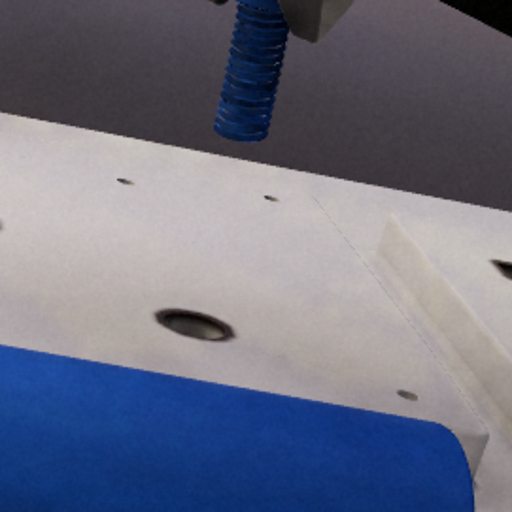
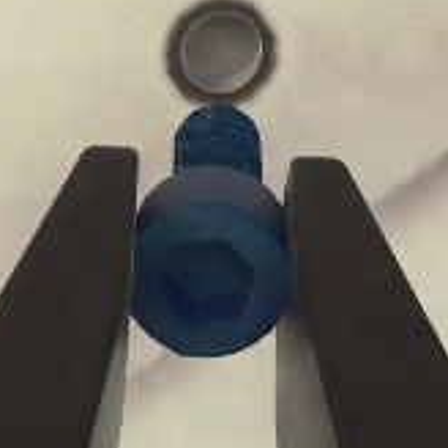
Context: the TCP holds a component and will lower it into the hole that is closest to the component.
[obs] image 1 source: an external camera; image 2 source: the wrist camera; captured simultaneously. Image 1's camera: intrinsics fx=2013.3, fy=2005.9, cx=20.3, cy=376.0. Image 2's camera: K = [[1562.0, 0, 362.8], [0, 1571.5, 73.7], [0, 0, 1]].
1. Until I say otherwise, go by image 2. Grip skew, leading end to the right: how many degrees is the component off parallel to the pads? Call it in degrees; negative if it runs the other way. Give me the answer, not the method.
3
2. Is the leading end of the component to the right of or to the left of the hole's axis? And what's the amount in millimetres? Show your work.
Leading end at [217, 143], hole at [220, 53]
Gap along the axis ≈ 30.7 mm
Pushed straight in, it lands at [219, 79]
Its miss has a component of 2.2 px to the left
Scale that way ≈ 9.16 px/mm
Offset = 2.2 / 9.16 = 0.2 mm
Final answer: Left, 0.2 mm
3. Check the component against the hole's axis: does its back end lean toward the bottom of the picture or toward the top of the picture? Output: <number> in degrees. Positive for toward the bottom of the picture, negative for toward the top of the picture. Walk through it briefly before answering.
Leading end at [217, 143]
20 mm back along its center line: [212, 236]
If it were straight, that would be at [216, 202]
The difference has a component of 35.0 px toward the bottom of the picture
At about 12.43 px/mm, that's 35.0 / 12.43 = 2.8 mm
Its back end leans asin(2.8 / 20) = 8° that way, so its leading end points toward the top of the picture
Final answer: 8
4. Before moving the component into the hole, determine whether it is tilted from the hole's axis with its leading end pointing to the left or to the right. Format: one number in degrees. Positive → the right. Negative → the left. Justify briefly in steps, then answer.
Leading end at [217, 143]
20 mm back along its center line: [212, 236]
If it were straight, that would be at [216, 202]
The difference has a component of 5.1 px to the left
At about 12.85 px/mm, that's 5.1 / 12.85 = 0.4 mm
Its back end leans asin(0.4 / 20) = 1° that way, so its leading end points to the right
Final answer: 1
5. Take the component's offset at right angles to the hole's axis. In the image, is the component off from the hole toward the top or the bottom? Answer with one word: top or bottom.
bottom
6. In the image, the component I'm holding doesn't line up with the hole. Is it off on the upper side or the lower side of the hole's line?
lower
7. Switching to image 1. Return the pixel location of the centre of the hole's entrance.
[195, 325]
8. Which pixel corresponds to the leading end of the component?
[240, 132]
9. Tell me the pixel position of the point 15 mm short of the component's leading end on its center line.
[260, 32]
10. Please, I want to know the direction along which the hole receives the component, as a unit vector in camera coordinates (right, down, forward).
[-0.22, 0.90, 0.37]
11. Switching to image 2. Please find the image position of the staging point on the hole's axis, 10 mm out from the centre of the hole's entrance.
[220, 70]
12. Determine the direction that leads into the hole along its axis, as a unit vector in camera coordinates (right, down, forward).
[-0.09, -0.18, 0.98]
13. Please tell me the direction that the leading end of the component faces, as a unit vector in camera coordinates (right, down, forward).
[-0.07, -0.32, 0.94]
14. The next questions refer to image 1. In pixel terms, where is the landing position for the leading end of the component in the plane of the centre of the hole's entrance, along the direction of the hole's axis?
[185, 328]
